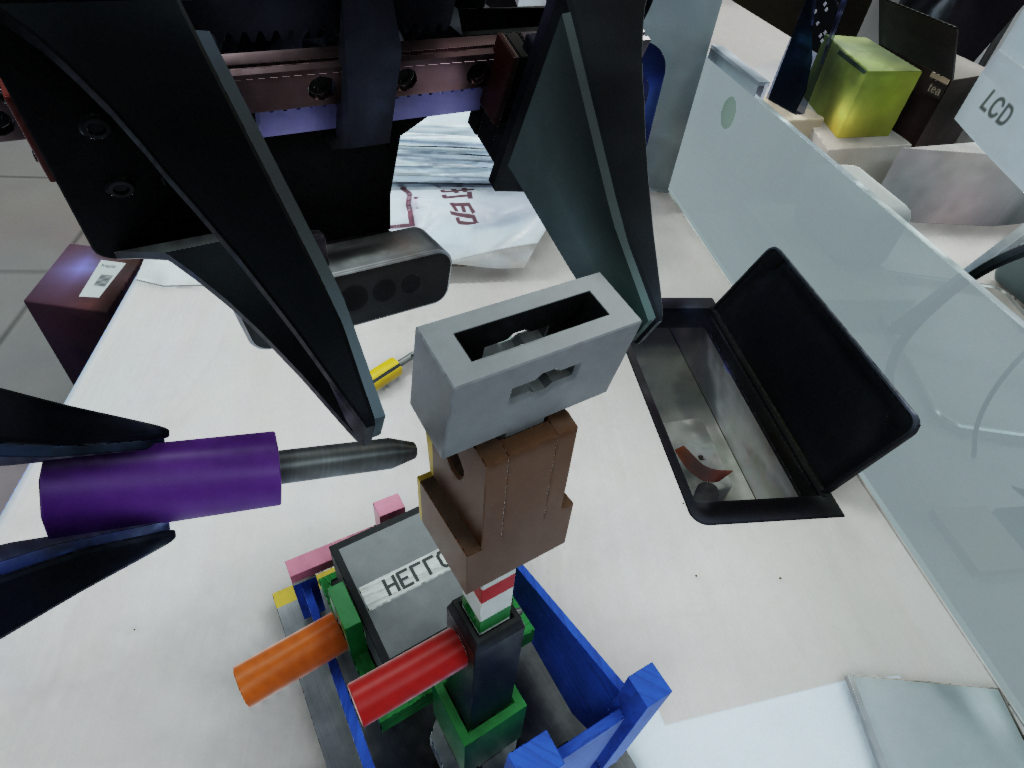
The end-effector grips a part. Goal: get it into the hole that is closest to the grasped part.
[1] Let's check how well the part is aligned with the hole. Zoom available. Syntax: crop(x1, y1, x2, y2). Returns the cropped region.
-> crop(260, 340, 490, 570)
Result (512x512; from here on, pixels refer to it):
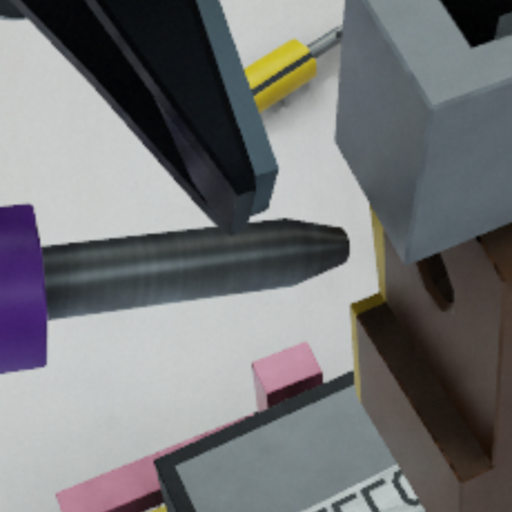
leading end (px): x=345, y=245
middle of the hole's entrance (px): x=433, y=271
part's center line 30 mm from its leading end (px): x=37, y=284
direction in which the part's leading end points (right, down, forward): [0.89, -0.07, 0.46]
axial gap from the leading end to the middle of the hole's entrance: 7.6 mm
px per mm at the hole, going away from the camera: 2.9
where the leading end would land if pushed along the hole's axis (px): x=411, y=218
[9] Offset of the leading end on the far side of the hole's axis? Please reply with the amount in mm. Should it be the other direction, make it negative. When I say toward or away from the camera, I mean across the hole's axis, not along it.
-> 0.4
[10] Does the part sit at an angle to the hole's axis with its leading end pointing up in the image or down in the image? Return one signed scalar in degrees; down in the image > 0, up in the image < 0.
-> 14
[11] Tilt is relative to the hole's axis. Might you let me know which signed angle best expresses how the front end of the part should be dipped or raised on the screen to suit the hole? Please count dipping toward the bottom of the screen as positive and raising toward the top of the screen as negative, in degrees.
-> -14°
